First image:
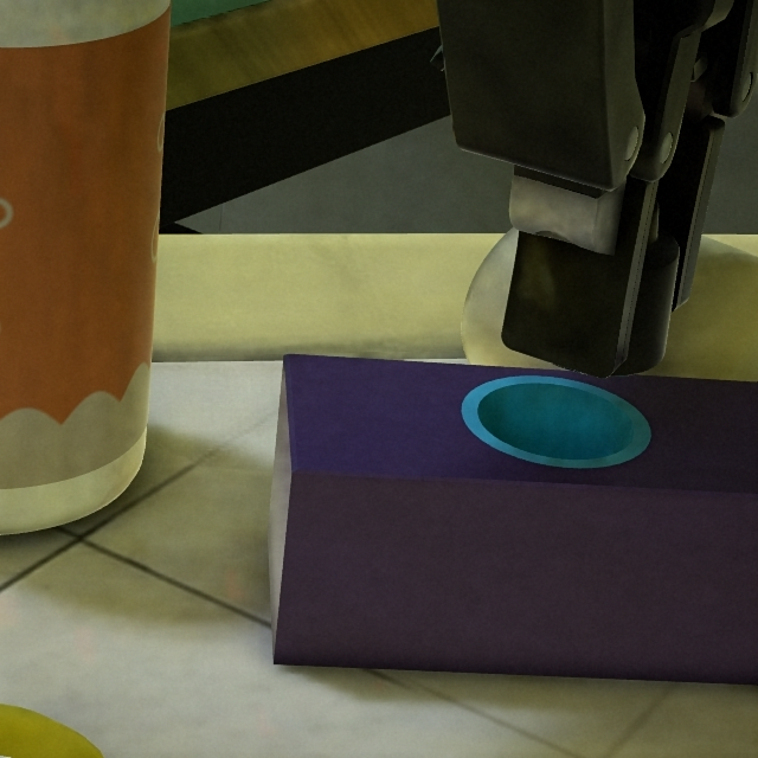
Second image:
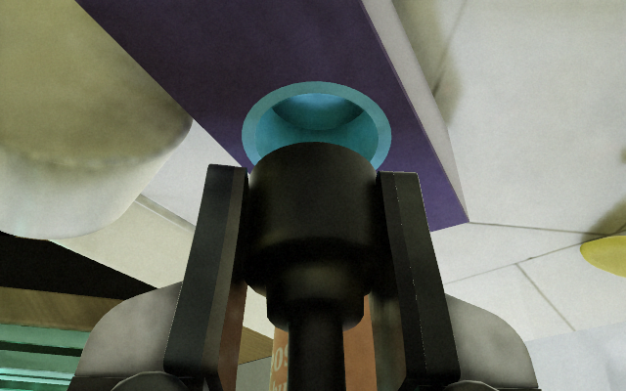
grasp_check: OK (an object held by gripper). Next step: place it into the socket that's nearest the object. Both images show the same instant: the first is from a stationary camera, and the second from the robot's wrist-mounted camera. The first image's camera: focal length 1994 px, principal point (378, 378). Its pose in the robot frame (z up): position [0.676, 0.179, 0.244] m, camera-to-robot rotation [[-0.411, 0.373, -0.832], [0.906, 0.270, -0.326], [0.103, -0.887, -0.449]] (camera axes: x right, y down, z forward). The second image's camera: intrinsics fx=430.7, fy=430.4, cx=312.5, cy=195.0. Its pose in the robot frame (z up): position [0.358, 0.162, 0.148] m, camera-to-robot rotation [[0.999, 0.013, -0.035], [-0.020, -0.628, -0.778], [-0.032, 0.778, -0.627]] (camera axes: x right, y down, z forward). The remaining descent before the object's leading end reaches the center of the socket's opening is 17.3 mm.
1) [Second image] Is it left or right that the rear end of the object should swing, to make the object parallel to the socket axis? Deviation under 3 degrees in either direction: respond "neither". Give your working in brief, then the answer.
Leading end at (313, 186)
30 mm back along its center line: (311, 325)
If it were straight, that would be at (307, 325)
The difference has a component of 3.4 px right
At about 6.08 px/mm, that's 3.4 / 6.08 = 0.6 mm
Its rear end leans asin(0.6 / 30) = 1° that way, so its leading end points left
So: neither
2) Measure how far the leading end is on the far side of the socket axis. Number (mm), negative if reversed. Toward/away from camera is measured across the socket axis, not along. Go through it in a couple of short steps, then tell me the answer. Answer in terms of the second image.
The second image: leading end at (313, 186), socket at (316, 143)
The first image: leading end at (591, 343), socket at (556, 420)
Let g be the gap along the axis, d the offset away from the second image's camera, and s the offset to the right in the second image
s ≈ -0.2 mm
In the second image it looks 9.0 mm out along the axis: 0.7 g + 0.72 d = 9.0
In the first image it looks 4.1 mm across the axis (right is positive): -0.95 d - 0.31 s = 4.1
Solving: g = 17.2 mm, d = -4.3 mm
So: -4.3
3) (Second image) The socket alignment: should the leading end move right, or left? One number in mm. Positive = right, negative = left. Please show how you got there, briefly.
Leading end at (313, 186), socket at (316, 143)
Gap along the axis ≈ 17.3 mm
Pushed straight in, it lands at (315, 129)
Its miss has a component of 0.8 px left
Scale that way ≈ 4.21 px/mm
Offset = 0.8 / 4.21 = 0.2 mm
So: +0.2
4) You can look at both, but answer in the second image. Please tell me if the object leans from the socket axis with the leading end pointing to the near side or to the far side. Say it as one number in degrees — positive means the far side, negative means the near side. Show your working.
If it were straight, the object would be seen about 50° from end-on
It's seen about 49° from end-on
Its rear end leans 50 - 49 = 1° to the near side, so its leading end points to the far side
So: +1
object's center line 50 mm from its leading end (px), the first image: (636, 83)
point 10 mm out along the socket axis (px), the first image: (563, 372)
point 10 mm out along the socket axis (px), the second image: (314, 174)
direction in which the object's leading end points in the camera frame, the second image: [0.01, -0.77, 0.63]
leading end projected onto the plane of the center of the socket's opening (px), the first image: (577, 426)
